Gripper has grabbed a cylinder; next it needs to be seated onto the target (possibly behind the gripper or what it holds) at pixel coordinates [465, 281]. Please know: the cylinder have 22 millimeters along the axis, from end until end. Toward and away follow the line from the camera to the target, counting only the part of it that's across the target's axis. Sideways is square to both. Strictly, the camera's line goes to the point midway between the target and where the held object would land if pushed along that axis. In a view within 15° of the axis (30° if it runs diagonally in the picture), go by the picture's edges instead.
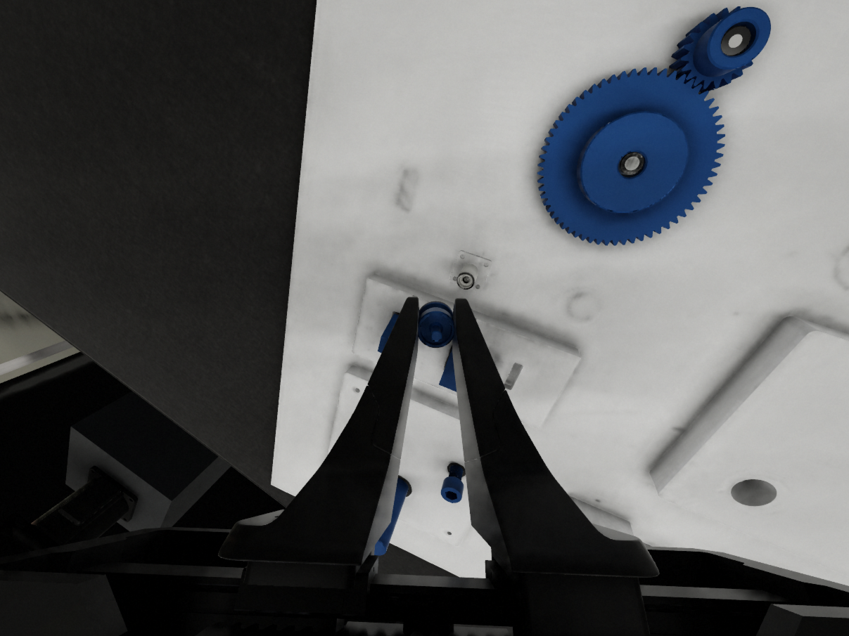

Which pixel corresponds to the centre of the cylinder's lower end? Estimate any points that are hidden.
[435, 319]

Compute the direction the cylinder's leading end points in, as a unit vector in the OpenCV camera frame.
[0.03, -0.21, 0.98]

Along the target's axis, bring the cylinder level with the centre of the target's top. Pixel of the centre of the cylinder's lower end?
[451, 290]

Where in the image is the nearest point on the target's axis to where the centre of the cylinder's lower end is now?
[451, 307]

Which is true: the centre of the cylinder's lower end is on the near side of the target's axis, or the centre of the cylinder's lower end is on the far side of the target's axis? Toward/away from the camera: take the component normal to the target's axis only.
Far side

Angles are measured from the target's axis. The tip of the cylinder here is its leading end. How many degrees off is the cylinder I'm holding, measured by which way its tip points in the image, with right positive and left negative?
-8°

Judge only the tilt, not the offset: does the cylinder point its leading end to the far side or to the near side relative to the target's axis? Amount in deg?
Far side, 15°

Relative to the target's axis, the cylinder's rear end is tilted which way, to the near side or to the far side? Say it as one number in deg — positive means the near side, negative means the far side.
15
